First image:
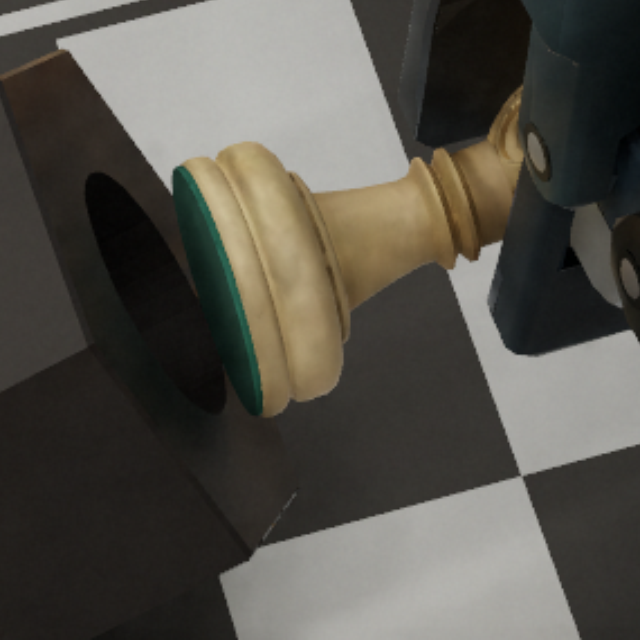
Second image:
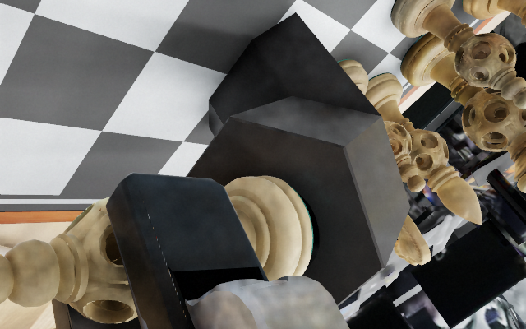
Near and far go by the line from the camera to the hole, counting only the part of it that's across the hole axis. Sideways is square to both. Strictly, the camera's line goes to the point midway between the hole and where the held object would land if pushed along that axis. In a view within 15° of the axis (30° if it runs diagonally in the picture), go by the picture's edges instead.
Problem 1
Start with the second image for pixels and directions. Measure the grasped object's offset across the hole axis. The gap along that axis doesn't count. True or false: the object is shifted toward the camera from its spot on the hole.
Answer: True

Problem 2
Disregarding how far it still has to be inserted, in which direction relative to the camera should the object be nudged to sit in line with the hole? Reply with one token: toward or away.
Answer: away

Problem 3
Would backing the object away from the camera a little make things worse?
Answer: No

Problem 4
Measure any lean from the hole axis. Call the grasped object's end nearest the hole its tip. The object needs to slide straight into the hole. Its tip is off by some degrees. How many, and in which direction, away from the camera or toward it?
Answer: 3 degrees, toward the camera.

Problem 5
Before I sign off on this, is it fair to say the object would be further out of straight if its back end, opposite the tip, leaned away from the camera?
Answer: Yes

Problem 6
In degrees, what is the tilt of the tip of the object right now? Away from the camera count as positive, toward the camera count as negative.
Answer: -3°

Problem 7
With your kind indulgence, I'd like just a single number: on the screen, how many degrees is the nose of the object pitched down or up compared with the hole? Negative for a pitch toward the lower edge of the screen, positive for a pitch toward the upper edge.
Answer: -21°

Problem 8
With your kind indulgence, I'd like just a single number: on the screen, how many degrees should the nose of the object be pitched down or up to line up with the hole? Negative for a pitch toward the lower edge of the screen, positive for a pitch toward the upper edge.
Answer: +21°

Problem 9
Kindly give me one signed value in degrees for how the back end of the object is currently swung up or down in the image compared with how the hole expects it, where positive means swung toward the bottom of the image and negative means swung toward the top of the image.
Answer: -21°
